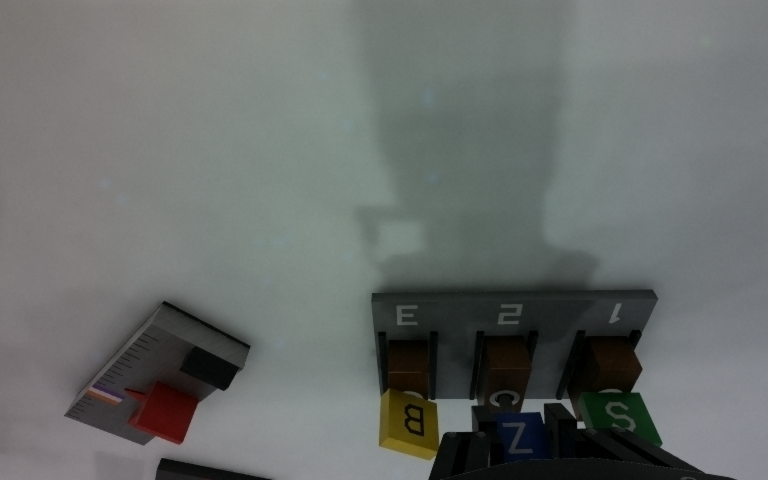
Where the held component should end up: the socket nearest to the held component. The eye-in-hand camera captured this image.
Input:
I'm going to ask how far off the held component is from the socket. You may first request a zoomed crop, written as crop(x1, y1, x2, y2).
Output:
crop(470, 370, 570, 470)
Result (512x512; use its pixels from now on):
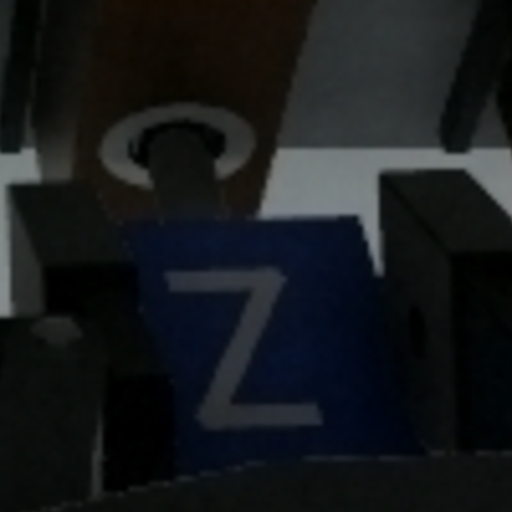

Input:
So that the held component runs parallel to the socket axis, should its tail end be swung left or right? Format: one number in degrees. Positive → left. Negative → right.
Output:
3

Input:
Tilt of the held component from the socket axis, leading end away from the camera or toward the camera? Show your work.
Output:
If it were straight, the held component would be seen about 59° from end-on
It's seen about 55° from end-on
Its tail end leans 59 - 55 = 4° toward the camera, so its leading end points away from the camera
So: Away

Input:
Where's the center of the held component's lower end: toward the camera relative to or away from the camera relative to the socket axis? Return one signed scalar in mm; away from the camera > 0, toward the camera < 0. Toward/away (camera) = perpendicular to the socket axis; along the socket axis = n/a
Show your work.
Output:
Leading end at (174, 141), socket at (177, 147)
Gap along the axis ≈ 0.6 mm
Pushed straight in, it lands at (173, 135)
Its miss has a component of 12.3 px toward the camera
Scale that way ≈ 6.01 px/mm
Offset = 12.3 / 6.01 = 2.0 mm
So: -2.0

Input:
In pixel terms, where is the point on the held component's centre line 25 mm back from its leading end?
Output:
(241, 400)

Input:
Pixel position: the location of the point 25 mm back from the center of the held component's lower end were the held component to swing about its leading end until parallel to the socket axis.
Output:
(227, 413)
